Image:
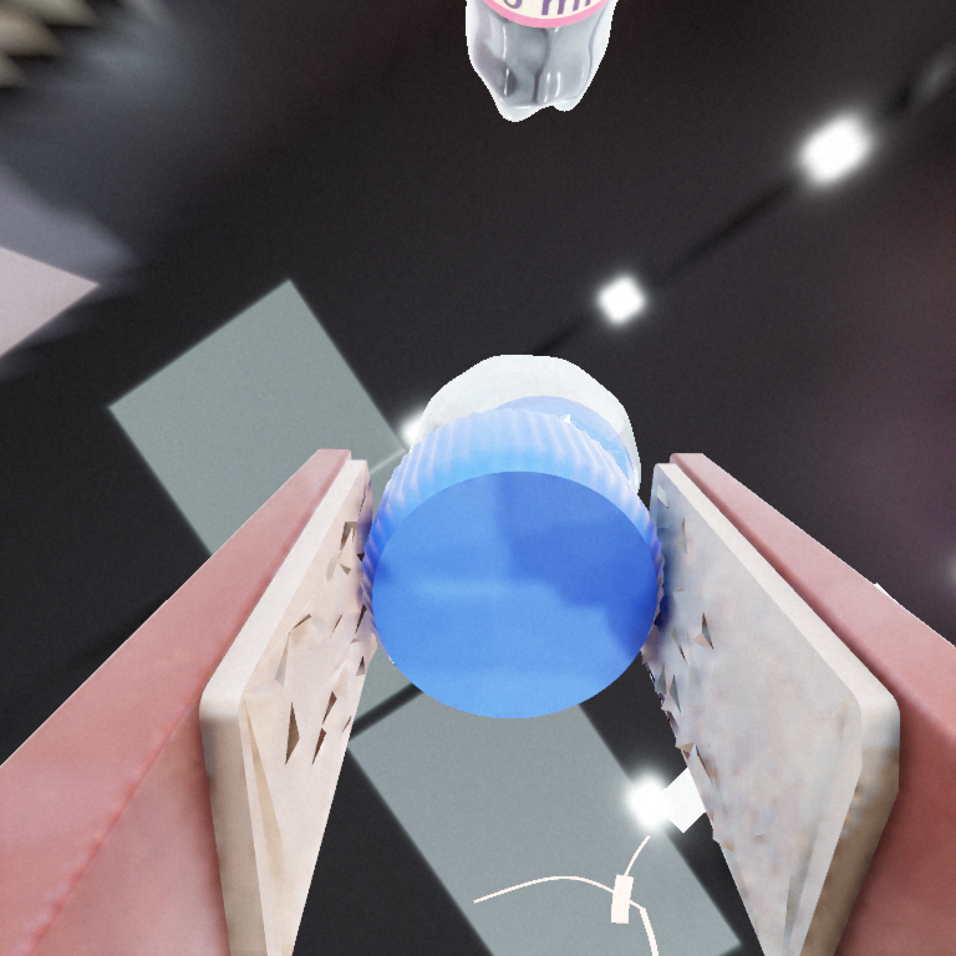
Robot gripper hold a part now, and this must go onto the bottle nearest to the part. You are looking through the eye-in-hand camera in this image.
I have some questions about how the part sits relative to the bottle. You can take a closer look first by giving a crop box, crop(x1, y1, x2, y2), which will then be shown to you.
crop(360, 230, 850, 720)
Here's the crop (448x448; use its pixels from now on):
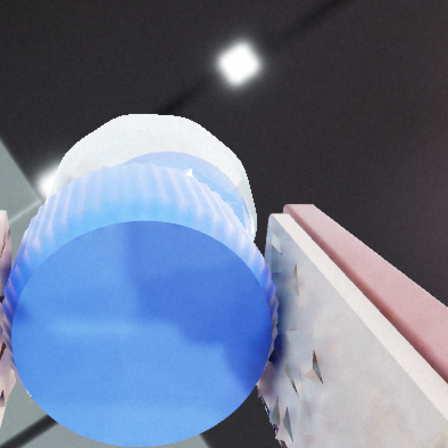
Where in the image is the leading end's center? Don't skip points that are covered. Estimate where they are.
[133, 276]
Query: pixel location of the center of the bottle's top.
[174, 245]
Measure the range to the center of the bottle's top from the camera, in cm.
9.1 cm
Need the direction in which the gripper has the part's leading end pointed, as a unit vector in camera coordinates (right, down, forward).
[-0.01, -0.35, 0.94]
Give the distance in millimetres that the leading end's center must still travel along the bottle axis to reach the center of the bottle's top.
Can't tell exactly from nearly end-on: probably 12 to 23 mm. A side view would help.
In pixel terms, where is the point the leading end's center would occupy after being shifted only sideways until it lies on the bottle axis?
[186, 258]
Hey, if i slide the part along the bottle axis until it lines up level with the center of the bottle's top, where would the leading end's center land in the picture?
[131, 260]
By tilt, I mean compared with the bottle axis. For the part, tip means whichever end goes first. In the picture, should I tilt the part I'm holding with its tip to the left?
No
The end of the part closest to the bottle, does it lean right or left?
It leans left.
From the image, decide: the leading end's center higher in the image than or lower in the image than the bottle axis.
lower
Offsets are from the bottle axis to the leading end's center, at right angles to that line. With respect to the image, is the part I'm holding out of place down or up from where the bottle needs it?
down
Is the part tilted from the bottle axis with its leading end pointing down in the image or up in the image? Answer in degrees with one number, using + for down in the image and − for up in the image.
-17
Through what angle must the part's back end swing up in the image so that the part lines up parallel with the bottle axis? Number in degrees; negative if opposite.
17
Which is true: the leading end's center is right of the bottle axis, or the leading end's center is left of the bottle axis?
left
